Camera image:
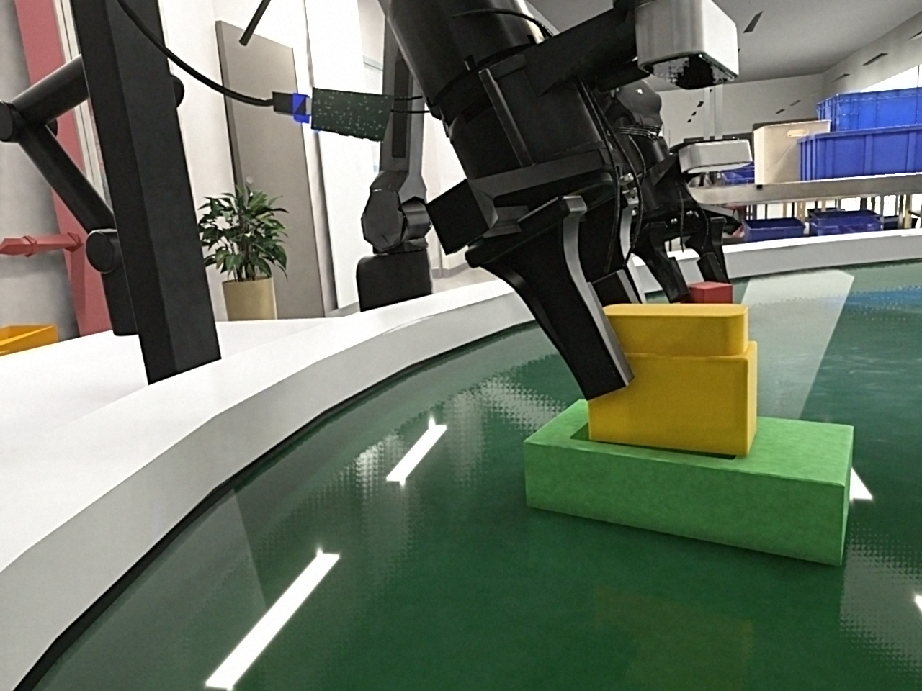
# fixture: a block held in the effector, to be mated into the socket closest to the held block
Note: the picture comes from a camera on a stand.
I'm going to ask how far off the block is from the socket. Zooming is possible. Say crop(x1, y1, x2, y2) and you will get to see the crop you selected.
crop(410, 220, 800, 610)
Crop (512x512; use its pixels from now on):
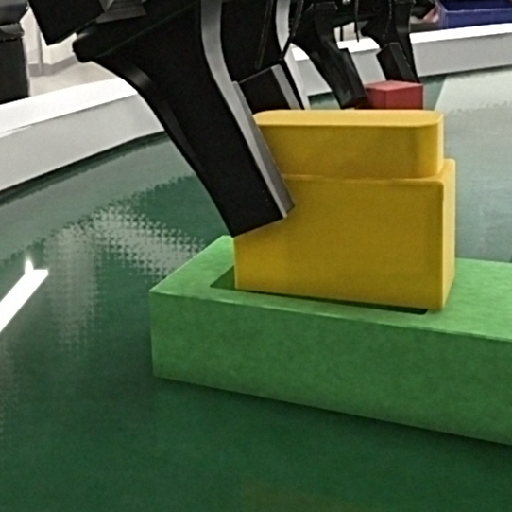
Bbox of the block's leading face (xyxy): [234, 259, 455, 310]

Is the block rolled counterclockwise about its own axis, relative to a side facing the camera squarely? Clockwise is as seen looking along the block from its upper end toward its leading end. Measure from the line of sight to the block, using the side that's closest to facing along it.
No

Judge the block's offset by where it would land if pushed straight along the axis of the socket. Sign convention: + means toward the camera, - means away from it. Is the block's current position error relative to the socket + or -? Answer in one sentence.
The error is +.

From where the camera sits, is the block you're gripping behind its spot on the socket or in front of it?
In front

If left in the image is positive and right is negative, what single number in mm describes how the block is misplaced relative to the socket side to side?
-5.6 mm

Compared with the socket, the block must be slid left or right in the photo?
Left
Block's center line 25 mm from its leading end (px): (342, 208)
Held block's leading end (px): (343, 282)

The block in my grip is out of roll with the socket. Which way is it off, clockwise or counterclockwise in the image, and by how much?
Counterclockwise, by 2°.
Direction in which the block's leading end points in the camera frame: [0.08, 0.97, 0.21]
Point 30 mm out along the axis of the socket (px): (324, 193)
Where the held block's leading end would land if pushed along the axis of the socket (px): (343, 283)
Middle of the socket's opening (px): (325, 281)
